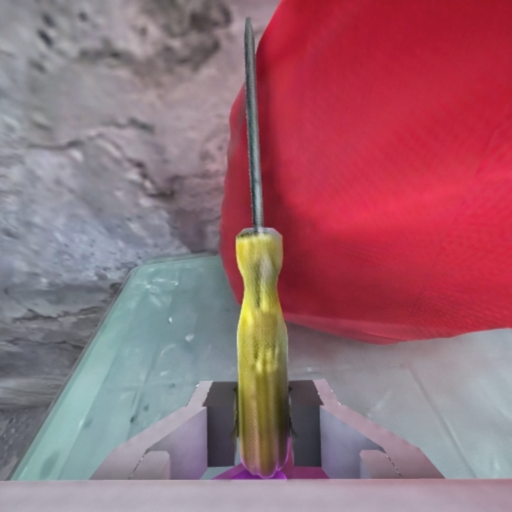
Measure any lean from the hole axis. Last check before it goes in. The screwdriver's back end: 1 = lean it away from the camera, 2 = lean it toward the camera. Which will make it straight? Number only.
1
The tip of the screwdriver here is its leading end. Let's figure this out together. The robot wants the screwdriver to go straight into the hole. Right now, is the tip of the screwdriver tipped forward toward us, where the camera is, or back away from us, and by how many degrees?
Back away from us, 21 degrees.
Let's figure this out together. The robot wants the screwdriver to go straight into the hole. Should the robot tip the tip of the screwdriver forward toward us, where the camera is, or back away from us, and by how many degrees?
Forward toward us, 21 degrees.
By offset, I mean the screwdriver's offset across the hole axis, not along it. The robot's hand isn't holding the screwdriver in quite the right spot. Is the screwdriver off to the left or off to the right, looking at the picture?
It's off to the right.
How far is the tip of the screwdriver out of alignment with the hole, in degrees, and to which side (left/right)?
4 degrees, left
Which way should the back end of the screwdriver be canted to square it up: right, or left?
It should be canted left.
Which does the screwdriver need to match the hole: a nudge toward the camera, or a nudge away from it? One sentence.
It needs a nudge toward the camera.
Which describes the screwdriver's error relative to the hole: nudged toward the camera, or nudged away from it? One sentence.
It's nudged away from the camera.
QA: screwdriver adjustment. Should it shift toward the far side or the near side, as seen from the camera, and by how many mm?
Near side, 6.0 mm
